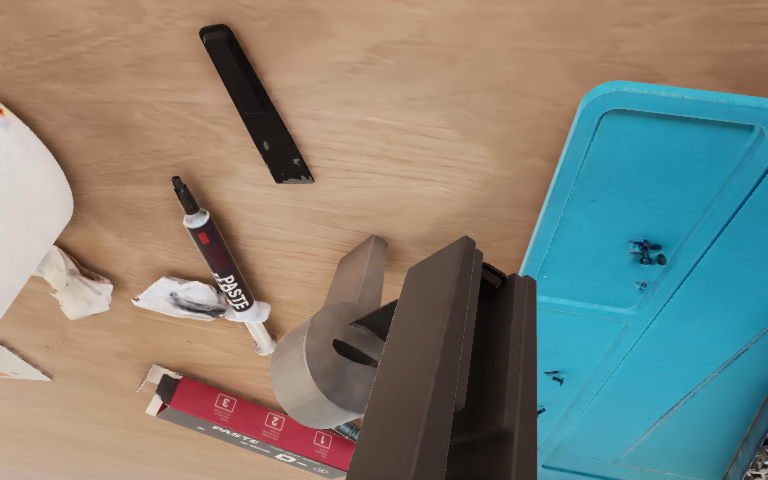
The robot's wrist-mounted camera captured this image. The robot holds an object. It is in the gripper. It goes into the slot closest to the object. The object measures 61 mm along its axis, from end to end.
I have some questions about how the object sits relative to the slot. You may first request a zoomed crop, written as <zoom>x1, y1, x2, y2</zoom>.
<zoom>290, 280, 400, 390</zoom>
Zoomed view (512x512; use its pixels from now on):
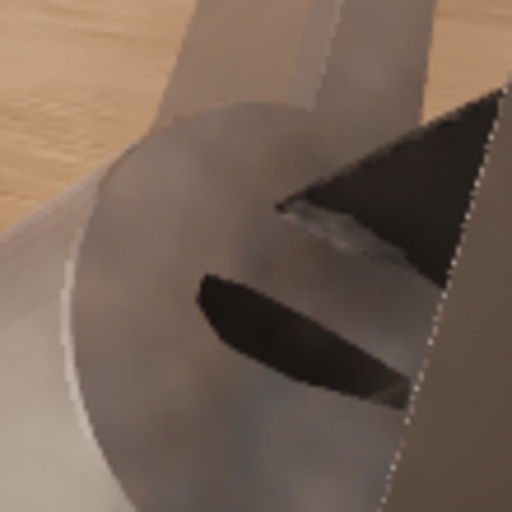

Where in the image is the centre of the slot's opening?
[304, 350]

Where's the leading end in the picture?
[354, 253]

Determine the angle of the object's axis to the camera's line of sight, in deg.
36

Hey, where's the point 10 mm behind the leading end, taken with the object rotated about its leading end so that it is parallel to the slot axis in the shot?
[435, 208]

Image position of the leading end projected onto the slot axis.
[331, 335]

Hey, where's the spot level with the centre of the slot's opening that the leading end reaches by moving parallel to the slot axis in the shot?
[327, 268]

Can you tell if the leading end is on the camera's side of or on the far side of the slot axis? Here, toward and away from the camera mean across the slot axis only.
far side
